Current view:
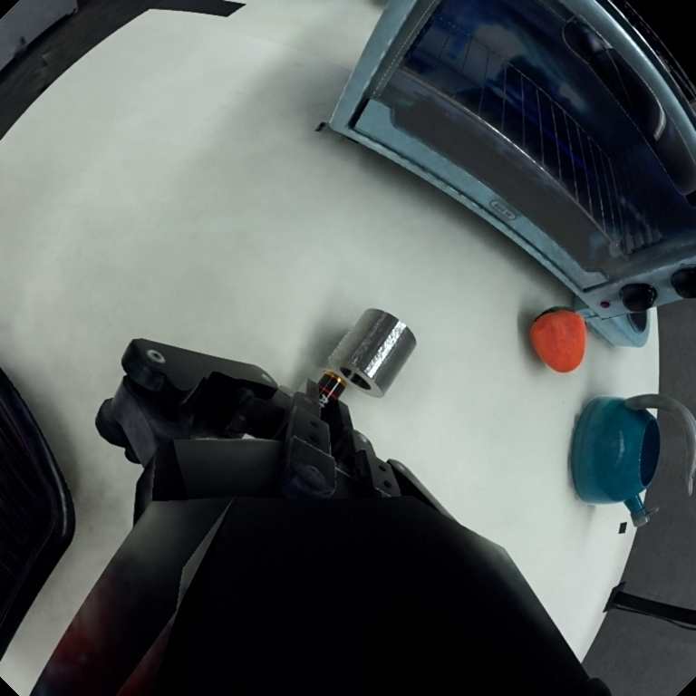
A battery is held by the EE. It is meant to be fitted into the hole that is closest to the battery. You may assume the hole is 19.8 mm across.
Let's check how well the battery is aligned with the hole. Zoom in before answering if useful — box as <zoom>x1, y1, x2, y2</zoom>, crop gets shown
<zoom>290, 320, 390, 420</zoom>
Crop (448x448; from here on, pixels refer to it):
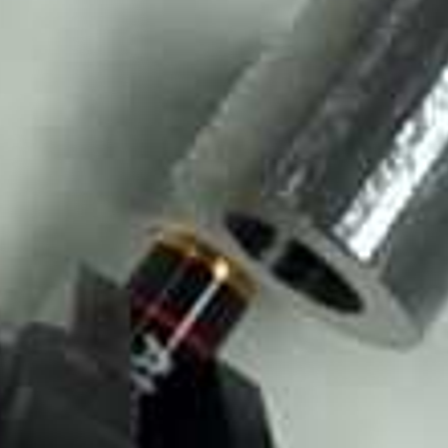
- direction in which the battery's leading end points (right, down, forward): [0.55, -0.77, 0.32]
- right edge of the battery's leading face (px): (259, 295)
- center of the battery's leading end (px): (210, 261)
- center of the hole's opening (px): (293, 264)
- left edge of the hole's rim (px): (224, 215)
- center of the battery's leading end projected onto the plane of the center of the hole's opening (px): (231, 231)
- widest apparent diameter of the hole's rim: 168 px
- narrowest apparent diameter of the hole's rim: 43 px
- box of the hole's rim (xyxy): [224, 212, 364, 314]
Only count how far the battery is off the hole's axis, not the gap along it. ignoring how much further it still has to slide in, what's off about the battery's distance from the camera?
it's too far
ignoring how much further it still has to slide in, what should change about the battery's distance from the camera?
make it closer
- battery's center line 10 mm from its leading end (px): (162, 329)
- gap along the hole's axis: 4.5 mm
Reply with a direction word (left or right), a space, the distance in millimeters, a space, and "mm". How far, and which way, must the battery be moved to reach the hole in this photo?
right 8.2 mm
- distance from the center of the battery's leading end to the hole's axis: 9.1 mm
